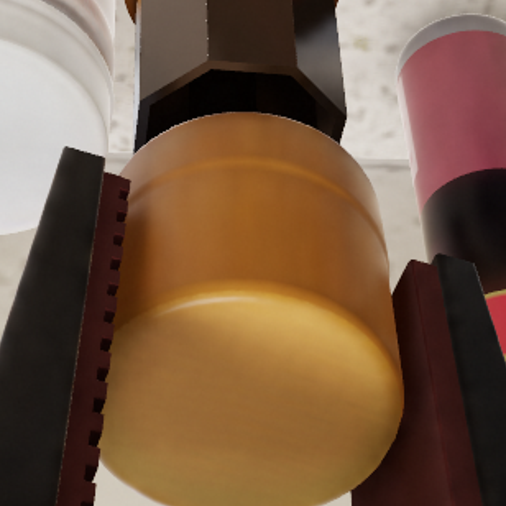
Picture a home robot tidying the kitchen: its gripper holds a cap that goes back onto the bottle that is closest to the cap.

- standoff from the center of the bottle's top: 16.2 mm
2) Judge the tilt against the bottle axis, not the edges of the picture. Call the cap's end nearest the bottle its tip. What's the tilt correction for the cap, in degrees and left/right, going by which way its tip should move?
2° left
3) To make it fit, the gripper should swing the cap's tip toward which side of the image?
Left
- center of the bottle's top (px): (237, 140)
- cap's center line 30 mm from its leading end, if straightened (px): (250, 441)
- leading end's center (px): (242, 226)
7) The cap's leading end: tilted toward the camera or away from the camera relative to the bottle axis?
away
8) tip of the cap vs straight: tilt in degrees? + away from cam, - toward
+13°
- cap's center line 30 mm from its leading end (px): (239, 402)
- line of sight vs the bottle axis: 46 degrees
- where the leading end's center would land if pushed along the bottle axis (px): (239, 129)
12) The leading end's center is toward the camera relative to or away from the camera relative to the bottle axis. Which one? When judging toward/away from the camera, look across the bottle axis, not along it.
toward
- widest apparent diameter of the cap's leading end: 275 px
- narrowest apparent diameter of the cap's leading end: 219 px
